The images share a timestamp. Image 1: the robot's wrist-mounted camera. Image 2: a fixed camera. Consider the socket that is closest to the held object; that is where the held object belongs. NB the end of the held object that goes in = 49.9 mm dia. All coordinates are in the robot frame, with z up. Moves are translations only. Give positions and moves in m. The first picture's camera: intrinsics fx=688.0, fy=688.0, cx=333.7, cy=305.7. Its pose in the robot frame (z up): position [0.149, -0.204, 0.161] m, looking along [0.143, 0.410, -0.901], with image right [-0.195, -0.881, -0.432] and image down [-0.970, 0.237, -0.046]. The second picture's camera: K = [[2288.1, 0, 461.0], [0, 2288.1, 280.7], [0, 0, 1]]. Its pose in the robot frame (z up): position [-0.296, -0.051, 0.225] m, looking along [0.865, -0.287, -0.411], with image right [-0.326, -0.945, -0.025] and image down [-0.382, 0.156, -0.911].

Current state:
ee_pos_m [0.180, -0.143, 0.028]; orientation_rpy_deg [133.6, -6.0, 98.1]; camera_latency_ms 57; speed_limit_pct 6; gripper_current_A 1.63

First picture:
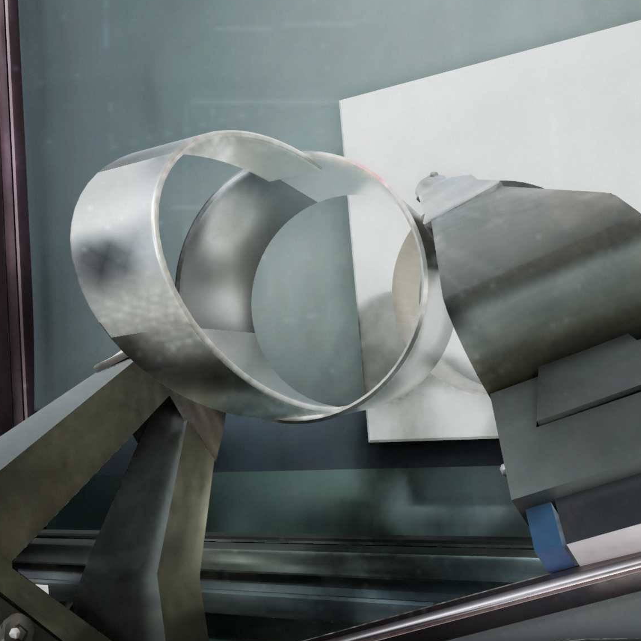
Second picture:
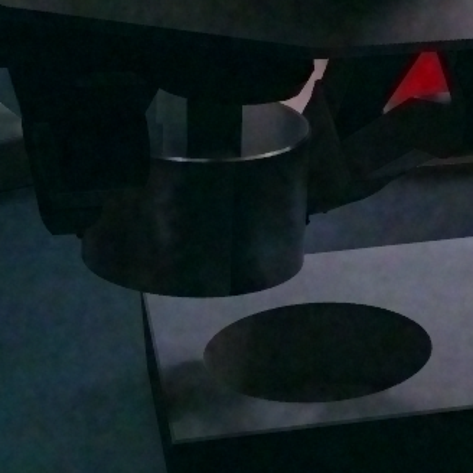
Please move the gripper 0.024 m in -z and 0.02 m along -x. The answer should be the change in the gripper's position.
[-0.020, 0.000, -0.024]
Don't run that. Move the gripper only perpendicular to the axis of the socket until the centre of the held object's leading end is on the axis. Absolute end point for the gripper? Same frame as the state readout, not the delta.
[0.178, -0.170, 0.028]
